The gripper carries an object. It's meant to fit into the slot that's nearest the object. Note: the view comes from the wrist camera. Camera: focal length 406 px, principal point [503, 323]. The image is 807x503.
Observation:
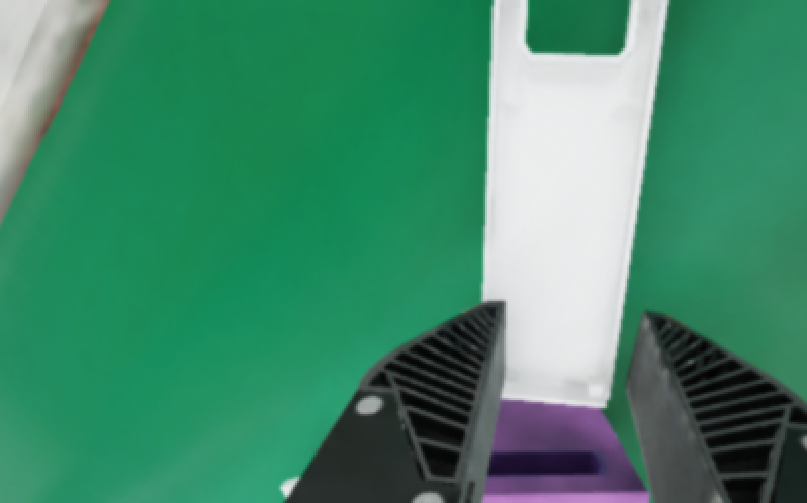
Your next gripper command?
Turn the object 10 degrees counterclockwise, as seen from its tail end. Then push it straight in.
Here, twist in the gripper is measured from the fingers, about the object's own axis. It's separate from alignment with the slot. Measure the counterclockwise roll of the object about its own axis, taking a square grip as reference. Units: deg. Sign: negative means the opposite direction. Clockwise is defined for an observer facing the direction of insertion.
0
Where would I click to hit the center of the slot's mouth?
[537, 463]
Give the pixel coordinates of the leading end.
[543, 394]
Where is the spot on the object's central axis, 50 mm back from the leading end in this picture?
[559, 218]
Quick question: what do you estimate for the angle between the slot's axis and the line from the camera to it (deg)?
54 degrees
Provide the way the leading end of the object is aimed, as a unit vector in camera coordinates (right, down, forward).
[-0.05, 0.95, 0.31]
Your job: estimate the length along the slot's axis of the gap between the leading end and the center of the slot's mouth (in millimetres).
23.7 mm
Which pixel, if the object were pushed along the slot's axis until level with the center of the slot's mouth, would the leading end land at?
[537, 463]
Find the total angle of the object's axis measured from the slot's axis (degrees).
1 degree
